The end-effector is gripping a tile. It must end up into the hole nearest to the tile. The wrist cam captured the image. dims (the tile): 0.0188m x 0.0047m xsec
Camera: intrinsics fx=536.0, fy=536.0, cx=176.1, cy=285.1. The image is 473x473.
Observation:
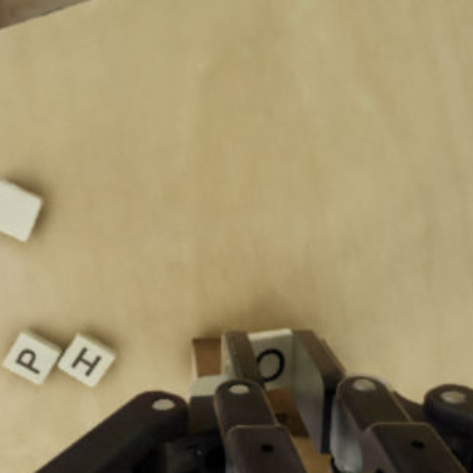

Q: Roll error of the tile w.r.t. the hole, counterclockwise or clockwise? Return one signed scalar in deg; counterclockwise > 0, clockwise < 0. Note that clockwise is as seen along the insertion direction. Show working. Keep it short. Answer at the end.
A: Across its leading end, its midline runs from (237, 392) to (289, 383)
Matched to the hole, that would run from (235, 388) to (293, 387)
So it's rolled about 18° counterclockwise
Final answer: 18
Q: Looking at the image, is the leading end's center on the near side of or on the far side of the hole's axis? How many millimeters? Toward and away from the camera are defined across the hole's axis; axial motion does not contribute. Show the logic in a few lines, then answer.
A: Leading end at (264, 388), hole at (258, 418)
Gap along the axis ≈ 8.6 mm
Pushed straight in, it lands at (262, 411)
Its miss has a component of 7.4 px to the far side
Scale that way ≈ 1.59 px/mm
Offset = 7.4 / 1.59 = 4.7 mm
Final answer: Far side, 4.7 mm
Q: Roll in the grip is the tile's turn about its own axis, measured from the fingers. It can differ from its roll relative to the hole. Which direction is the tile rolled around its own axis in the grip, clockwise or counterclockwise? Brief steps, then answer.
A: Across its leading end, its midline runs from (237, 392) to (289, 383)
Square in the fingers, that would run from (235, 388) to (293, 387)
So it's rolled about 17° counterclockwise
Final answer: Counterclockwise
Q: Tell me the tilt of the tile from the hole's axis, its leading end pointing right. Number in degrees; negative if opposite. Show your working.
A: Leading end at (264, 388)
10 mm back along its center line: (265, 359)
If it were straight, that would be at (265, 359)
The difference has a component of 0.4 px left
At about 3.2 px/mm, that's 0.4 / 3.2 = 0.1 mm
Its back end leans asin(0.1 / 10) = 1° that way, so its leading end points right
Final answer: 1
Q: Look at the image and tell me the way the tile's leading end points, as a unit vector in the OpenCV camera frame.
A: [0.01, 0.95, 0.30]
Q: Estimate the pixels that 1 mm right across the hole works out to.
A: 3.2
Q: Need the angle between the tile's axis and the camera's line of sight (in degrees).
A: 62°
